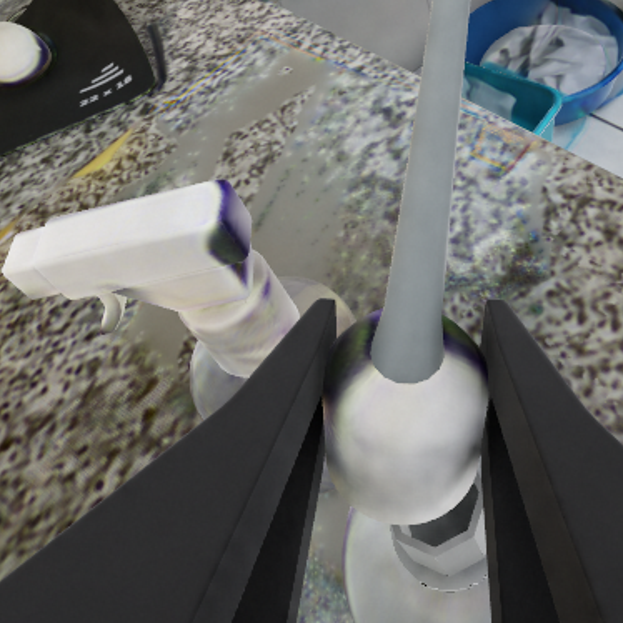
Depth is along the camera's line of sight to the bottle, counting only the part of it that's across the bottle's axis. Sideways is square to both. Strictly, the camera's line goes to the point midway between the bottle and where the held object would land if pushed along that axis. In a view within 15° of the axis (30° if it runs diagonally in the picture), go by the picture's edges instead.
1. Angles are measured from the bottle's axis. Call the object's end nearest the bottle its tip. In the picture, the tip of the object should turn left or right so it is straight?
right
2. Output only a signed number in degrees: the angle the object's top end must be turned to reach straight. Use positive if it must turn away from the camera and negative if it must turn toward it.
-2
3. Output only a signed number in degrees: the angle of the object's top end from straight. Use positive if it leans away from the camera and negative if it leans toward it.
2
